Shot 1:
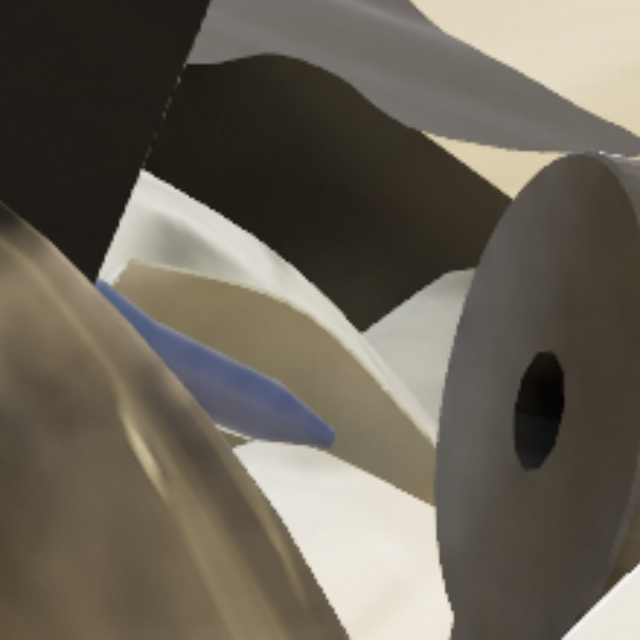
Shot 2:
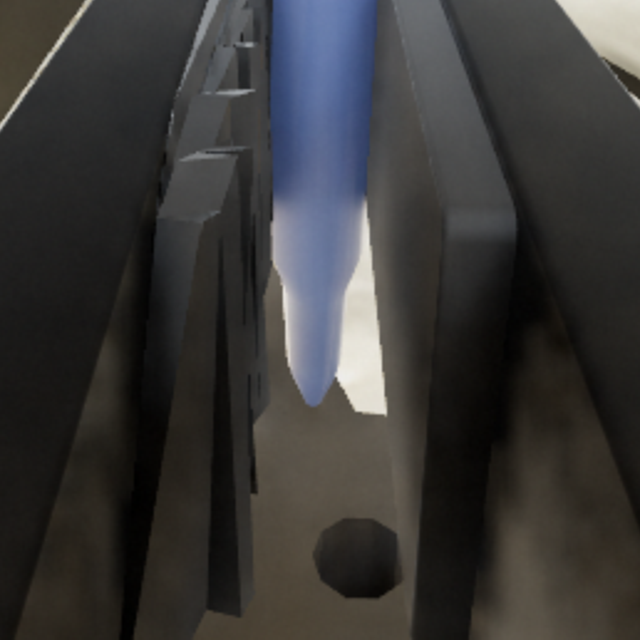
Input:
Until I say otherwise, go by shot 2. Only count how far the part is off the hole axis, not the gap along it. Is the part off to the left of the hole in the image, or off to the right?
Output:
It's off to the left.
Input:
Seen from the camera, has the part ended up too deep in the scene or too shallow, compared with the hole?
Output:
Too deep
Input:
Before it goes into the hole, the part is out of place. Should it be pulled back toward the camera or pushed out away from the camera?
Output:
Pulled back
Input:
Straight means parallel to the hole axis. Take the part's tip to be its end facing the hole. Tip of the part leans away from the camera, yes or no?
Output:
Yes
